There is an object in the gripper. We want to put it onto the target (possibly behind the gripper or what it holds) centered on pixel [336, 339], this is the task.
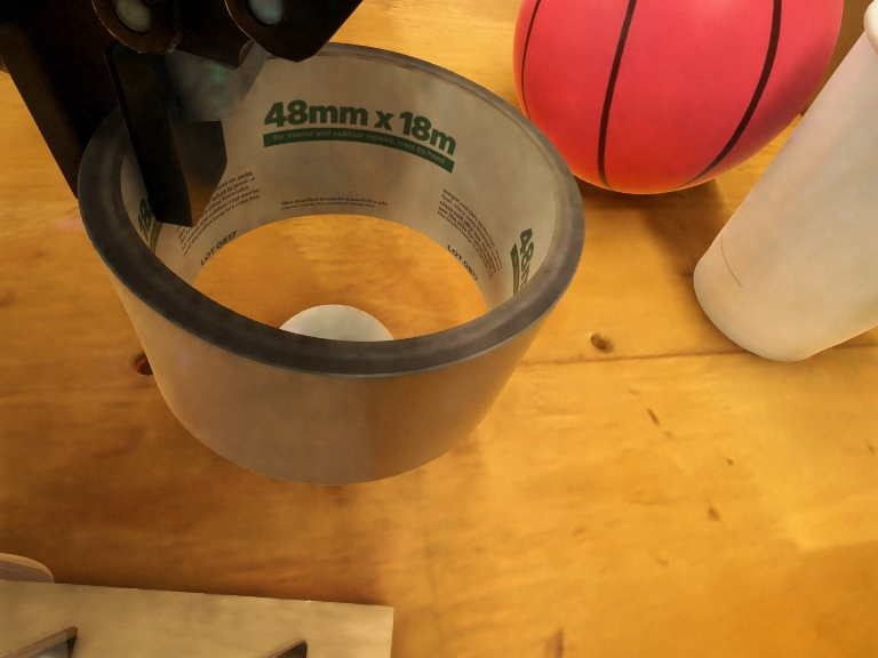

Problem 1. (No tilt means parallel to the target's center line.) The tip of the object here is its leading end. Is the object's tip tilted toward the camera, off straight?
Yes.
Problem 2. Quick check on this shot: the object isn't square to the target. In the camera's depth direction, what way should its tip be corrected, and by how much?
Away from the camera, 2°
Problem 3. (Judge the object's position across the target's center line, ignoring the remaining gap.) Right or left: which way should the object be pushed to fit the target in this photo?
It should be pushed to the left.
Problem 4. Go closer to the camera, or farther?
Closer.
